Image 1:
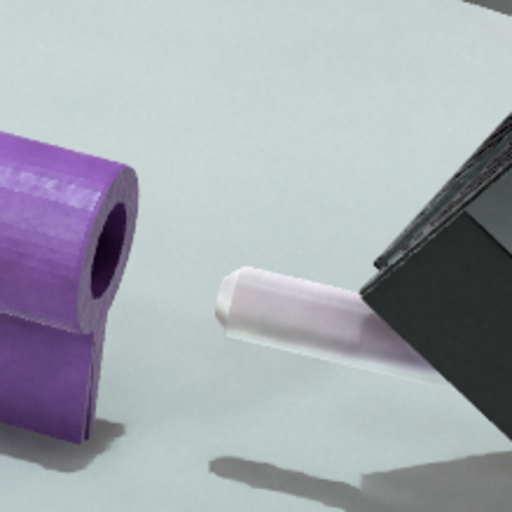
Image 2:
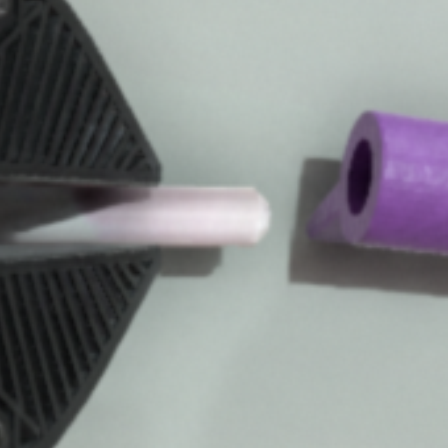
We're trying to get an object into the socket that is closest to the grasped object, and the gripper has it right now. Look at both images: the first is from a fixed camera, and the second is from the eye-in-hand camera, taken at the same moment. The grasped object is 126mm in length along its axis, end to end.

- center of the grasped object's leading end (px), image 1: (220, 297)
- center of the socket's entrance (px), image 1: (108, 250)
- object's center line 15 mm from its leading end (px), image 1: (339, 325)
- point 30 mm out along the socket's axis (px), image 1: (345, 315)
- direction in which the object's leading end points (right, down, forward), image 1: [-0.96, -0.22, 0.16]
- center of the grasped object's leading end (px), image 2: (265, 217)
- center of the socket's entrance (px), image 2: (359, 177)
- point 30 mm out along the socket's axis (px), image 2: (164, 152)
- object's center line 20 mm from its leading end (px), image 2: (132, 215)
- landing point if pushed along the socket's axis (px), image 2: (345, 226)
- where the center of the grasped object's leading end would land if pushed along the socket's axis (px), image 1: (121, 270)
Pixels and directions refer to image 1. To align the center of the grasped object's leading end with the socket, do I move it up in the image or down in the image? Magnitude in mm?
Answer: 1.9 mm up
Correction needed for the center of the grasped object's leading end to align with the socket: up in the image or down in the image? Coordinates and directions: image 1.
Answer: up
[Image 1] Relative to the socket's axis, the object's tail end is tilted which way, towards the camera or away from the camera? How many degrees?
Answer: 5 deg away
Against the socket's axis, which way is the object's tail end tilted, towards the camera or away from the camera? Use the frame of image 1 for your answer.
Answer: away
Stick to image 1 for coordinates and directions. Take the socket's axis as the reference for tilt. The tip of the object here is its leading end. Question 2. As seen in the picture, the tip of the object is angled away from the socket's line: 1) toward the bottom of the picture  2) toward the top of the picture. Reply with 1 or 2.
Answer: 1
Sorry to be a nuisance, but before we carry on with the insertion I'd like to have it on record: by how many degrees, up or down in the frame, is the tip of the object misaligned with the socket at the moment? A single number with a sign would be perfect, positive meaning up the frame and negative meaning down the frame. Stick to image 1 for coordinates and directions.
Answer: -2°
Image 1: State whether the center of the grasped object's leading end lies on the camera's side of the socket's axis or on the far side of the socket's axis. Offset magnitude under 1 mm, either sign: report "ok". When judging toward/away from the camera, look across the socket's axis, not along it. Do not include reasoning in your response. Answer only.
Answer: far side
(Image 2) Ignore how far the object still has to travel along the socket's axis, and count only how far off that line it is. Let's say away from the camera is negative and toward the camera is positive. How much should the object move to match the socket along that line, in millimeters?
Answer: +4.1 mm
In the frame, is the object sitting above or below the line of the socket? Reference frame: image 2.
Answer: Below
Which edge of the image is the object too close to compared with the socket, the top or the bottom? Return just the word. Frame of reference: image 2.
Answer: bottom
